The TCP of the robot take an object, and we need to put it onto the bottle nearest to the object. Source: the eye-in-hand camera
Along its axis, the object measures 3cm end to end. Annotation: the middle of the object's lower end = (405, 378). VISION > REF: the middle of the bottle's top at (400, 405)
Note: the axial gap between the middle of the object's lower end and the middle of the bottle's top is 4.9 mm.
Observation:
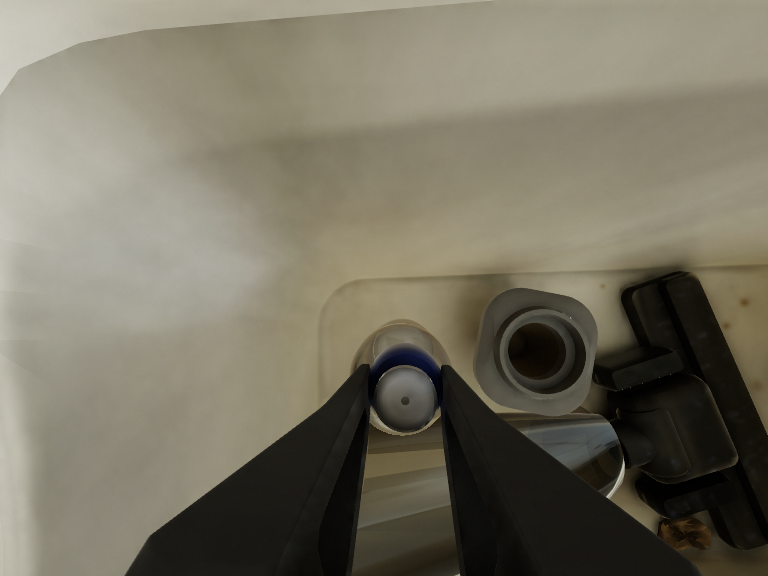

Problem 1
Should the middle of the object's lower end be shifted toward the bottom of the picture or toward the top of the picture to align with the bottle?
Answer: down
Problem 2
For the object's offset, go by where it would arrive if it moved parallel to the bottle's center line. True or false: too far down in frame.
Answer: False
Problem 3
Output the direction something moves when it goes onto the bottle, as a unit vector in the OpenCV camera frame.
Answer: [0.06, 0.08, 1.00]
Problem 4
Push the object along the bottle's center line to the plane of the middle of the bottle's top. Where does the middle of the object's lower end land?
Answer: (405, 375)
